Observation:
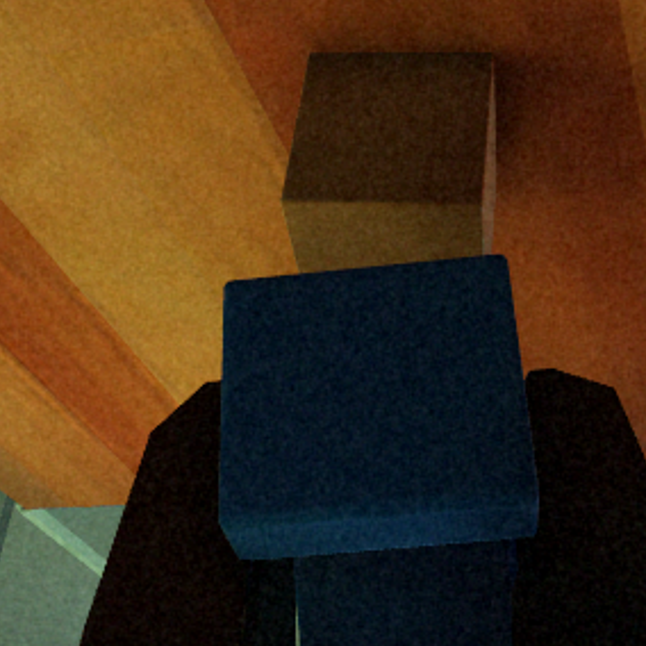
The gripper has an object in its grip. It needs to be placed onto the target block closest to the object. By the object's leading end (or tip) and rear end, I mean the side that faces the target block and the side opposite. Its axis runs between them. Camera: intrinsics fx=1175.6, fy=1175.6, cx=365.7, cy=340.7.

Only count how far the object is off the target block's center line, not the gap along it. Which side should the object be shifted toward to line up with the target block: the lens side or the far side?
the far side

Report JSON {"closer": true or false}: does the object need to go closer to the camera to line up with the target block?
{"closer": false}

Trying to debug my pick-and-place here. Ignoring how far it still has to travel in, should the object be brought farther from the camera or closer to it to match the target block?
Farther

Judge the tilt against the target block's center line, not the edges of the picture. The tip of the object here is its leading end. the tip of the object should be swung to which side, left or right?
right

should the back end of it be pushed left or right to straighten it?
left

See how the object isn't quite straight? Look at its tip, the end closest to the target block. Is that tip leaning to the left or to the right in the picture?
Left

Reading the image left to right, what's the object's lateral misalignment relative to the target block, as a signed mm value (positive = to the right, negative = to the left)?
+2.2 mm

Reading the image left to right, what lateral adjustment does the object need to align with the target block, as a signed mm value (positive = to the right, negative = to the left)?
-2.2 mm

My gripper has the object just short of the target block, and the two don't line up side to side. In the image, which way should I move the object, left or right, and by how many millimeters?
Left, 2.2 mm
